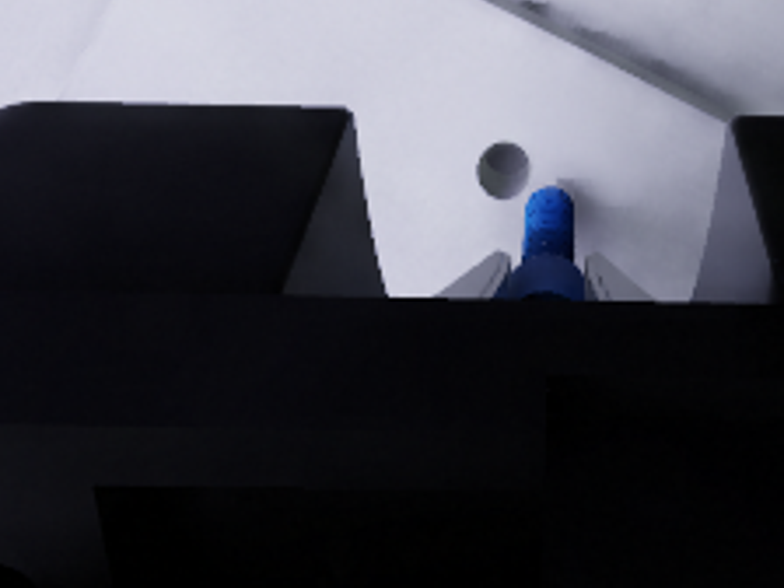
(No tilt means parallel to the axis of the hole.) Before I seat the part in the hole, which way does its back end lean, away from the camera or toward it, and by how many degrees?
Away from the camera, by 16 degrees.

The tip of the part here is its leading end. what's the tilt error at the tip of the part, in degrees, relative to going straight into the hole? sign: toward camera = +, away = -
+16°

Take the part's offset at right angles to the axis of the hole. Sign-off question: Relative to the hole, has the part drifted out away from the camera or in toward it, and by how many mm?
Out away from the camera, 4.0 mm

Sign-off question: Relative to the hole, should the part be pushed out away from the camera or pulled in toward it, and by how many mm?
In toward the camera, 4.0 mm

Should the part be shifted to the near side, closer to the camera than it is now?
Yes

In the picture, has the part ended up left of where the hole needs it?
No

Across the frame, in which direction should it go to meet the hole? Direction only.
left
